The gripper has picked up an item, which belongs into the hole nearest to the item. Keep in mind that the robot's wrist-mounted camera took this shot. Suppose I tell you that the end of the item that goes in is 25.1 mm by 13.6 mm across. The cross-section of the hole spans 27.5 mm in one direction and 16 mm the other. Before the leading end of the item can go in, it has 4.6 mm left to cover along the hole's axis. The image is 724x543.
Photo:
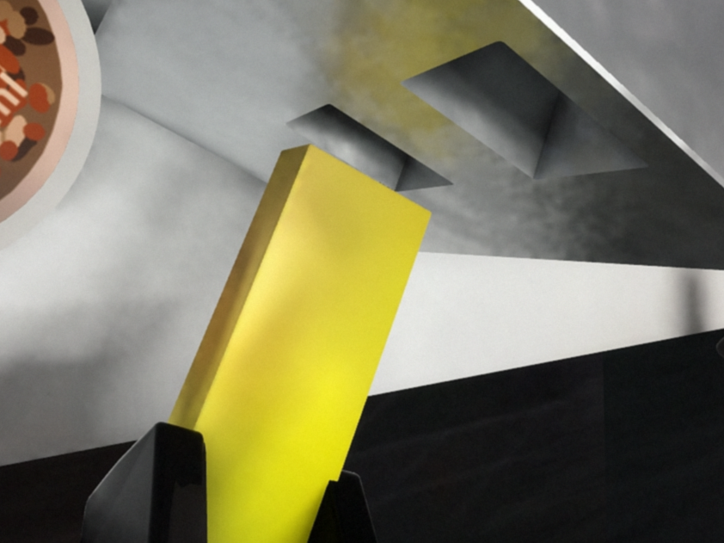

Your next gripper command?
Roll the item 4° clockwise, as seen from its rear end. Then slide it straight in.
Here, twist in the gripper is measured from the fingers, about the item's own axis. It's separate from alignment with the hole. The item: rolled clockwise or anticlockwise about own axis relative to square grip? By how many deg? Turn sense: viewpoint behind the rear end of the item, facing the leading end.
5° anticlockwise
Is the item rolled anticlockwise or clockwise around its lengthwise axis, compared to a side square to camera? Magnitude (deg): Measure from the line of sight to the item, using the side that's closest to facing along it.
27° clockwise
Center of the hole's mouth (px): [367, 153]
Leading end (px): [356, 177]
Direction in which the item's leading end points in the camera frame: [0.38, -0.91, 0.18]
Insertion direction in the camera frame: [0.36, -0.91, 0.21]
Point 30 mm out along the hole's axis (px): [304, 323]
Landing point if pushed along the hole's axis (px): [365, 153]
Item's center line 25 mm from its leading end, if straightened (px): [303, 320]
